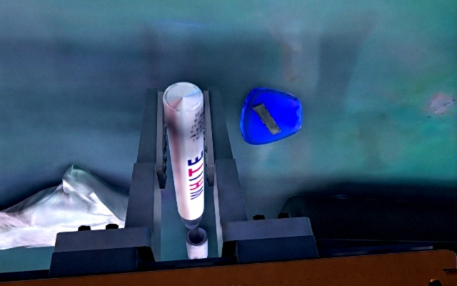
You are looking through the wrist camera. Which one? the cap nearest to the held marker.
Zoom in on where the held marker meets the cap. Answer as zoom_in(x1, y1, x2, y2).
zoom_in(140, 186, 240, 286)
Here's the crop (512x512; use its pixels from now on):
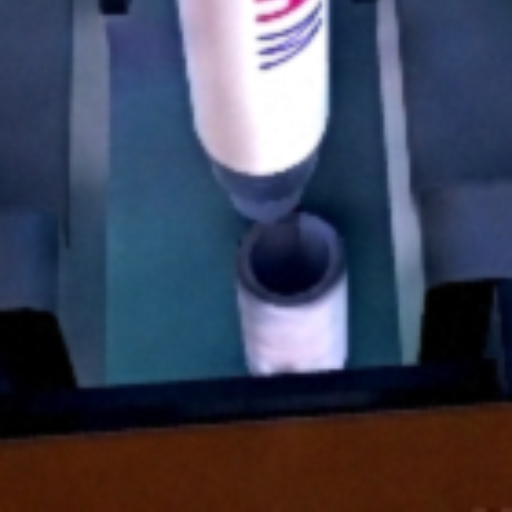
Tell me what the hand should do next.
Swing the held marker's rear end 9° away from the camera, pivoting on its leading end. Shift the held marker 2.5 mm right and 2.5 mm toward the camera. Then guide it straight in.
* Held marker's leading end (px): [268, 218]
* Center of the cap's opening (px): [289, 258]
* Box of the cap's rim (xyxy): [249, 222, 330, 295]
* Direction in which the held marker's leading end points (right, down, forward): [-0.05, 0.56, 0.83]
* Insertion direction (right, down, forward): [-0.02, 0.68, 0.73]
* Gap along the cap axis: 6.8 mm
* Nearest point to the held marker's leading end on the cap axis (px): [288, 233]
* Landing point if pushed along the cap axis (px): [270, 244]
